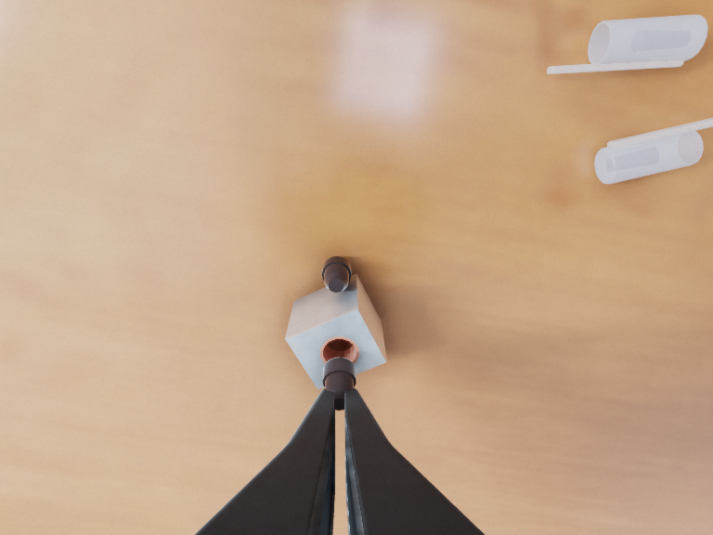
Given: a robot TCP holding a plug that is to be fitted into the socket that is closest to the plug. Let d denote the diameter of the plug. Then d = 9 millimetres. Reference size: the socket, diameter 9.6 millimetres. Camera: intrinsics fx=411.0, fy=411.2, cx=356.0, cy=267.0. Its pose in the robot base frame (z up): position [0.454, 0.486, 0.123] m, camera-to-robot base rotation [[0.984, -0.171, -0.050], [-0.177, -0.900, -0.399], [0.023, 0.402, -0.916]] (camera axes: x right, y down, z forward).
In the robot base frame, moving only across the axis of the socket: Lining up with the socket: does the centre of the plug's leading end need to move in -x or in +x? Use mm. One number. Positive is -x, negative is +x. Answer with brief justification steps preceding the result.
Move right ≈ -0.1 mm, along [0.98, -0.21, 0.00]
Move away from the camera ≈ -1.6 mm, along [-0.21, -0.98, 0.00]
x: -0.1 × 0.98 + -1.6 × -0.21 = 0.2 mm
Final answer: -0.2
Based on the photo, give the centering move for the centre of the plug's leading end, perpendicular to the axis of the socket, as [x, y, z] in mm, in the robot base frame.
[0.3, 1.6, 0.0]
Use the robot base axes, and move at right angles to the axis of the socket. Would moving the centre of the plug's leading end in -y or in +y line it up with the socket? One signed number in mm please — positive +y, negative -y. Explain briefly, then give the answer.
Move right ≈ -0.1 mm, along [0.98, -0.21, 0.00]
Move away from the camera ≈ -1.6 mm, along [-0.21, -0.98, 0.00]
y: -0.1 × -0.21 + -1.6 × -0.98 = 1.6 mm
Final answer: 1.6
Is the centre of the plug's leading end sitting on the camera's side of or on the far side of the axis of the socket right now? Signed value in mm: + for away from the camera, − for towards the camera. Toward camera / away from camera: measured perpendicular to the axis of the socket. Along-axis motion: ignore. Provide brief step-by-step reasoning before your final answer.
Leading end at [339, 366], socket at [339, 353]
Gap along the axis ≈ 4.2 mm
Pushed straight in, it lands at [339, 357]
Its miss has a component of 4.6 px away from the camera
Scale that way ≈ 2.84 px/mm
Offset = 4.6 / 2.84 = 1.6 mm
Final answer: 1.6
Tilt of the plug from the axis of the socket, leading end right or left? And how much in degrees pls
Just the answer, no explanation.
left, 1°
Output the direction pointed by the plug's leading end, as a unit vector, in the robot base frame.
[0.02, 0.17, -0.99]
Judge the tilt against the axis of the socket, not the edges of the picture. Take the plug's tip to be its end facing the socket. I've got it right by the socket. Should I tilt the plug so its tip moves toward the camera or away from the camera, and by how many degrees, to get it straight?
Tip away from the camera, 10°
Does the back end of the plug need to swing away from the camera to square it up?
No
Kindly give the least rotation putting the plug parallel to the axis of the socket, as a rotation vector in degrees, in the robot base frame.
[-10, 1, 0]
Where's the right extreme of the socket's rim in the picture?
[356, 353]
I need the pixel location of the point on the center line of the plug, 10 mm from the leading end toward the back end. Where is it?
[339, 395]
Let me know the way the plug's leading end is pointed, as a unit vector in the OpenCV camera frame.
[-0.03, -0.55, 0.84]
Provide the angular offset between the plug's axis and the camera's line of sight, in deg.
47°
